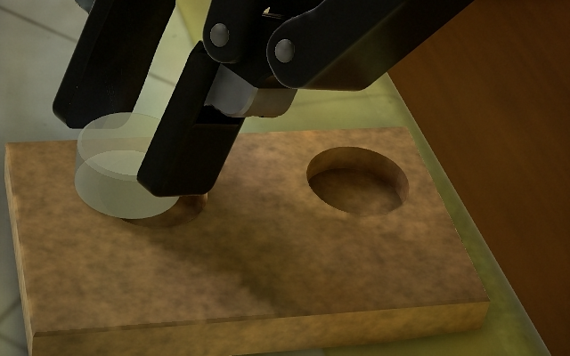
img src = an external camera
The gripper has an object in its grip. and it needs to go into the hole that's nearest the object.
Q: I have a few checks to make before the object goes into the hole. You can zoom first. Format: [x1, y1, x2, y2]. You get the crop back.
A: [30, 30, 280, 280]
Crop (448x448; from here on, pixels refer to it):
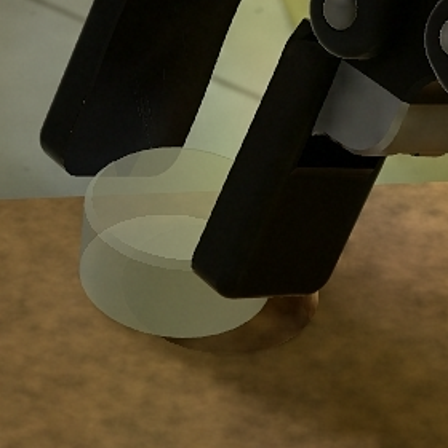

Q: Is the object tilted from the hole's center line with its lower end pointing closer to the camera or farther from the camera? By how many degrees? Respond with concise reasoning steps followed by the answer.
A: Lower end at x=176, y=274
10 mm back along its center line: x=181, y=219
If it were straight, that would be at x=181, y=220
The difference has a component of 1.1 px farther from the camera
At about 4.63 px/mm, that's 1.1 / 4.63 = 0.2 mm
Its rear end leans asin(0.2 / 10) = 1° that way, so its lower end points closer to the camera
Answer: 1° closer

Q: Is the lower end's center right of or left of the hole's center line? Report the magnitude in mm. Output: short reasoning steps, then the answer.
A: Lower end at x=176, y=274, hole at x=220, y=287
Gap along the axis ≈ 0.7 mm
Pushed straight in, it lands at x=175, y=277
Its miss has a component of 45.9 px left
Scale that way ≈ 7.15 px/mm
Offset = 45.9 / 7.15 = 6.4 mm
Answer: 6.4 mm left

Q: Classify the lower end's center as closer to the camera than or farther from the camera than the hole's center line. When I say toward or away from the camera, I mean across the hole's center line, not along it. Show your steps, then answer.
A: Lower end at x=176, y=274, hole at x=220, y=287
Gap along the axis ≈ 0.7 mm
Pushed straight in, it lands at x=175, y=277
Its miss has a component of 4.4 px farther from the camera
Scale that way ≈ 4.68 px/mm
Offset = 4.4 / 4.68 = 0.9 mm
Answer: Farther
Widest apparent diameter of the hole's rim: 197 px
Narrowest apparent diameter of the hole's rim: 129 px
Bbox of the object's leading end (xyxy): [78, 214, 271, 337]
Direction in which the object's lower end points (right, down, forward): [-0.15, 0.77, 0.62]
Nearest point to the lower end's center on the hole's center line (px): x=221, y=283
